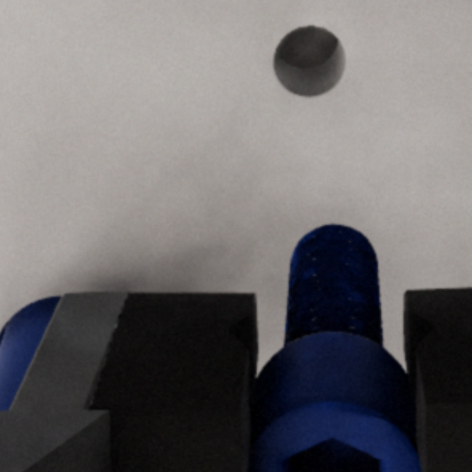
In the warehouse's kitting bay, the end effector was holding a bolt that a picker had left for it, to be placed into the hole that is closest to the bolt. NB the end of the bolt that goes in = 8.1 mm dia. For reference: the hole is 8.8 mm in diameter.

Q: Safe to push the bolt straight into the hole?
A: Not yet. Tilt the bolt's back end 4.9 degrees right, pivoting on its leading end. Shift the bolt 1.0 mm right and 6.3 mm towards the camera. Then push it straight in.
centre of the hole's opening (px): (310, 61)
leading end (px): (333, 262)
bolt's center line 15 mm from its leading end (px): (333, 364)
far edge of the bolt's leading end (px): (340, 303)
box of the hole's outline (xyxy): [274, 27, 345, 96]
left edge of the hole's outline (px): (274, 68)
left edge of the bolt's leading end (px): (290, 268)
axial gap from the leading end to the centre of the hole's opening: 34.9 mm
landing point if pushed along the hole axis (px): (310, 111)
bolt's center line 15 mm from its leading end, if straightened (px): (350, 365)
